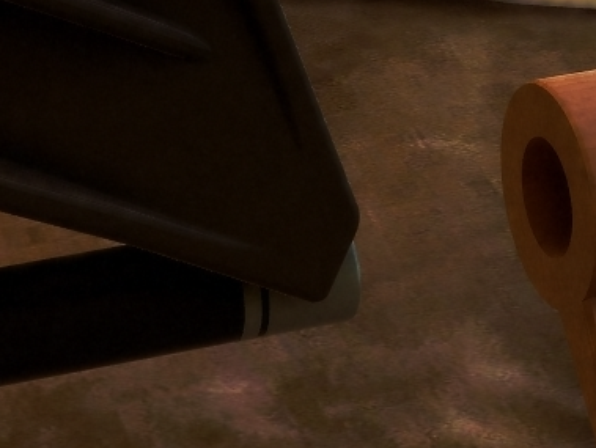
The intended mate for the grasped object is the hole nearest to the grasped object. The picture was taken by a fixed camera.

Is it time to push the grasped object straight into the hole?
No. Move the grasped object 3.6 mm toward the top of the picture and 4.2 mm to the near side. Then push it straight in.
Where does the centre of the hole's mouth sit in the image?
(546, 197)
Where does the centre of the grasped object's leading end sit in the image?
(351, 261)
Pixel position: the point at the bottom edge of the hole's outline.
(557, 259)
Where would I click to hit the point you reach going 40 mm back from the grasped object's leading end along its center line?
(38, 320)
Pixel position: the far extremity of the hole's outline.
(524, 202)
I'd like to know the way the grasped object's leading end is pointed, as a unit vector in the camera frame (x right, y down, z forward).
[0.93, -0.17, 0.31]
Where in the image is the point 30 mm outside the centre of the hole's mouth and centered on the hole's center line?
(321, 237)
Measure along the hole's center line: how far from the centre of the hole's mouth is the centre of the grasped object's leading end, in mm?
25.4 mm
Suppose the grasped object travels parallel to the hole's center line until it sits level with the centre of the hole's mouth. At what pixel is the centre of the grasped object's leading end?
(539, 228)
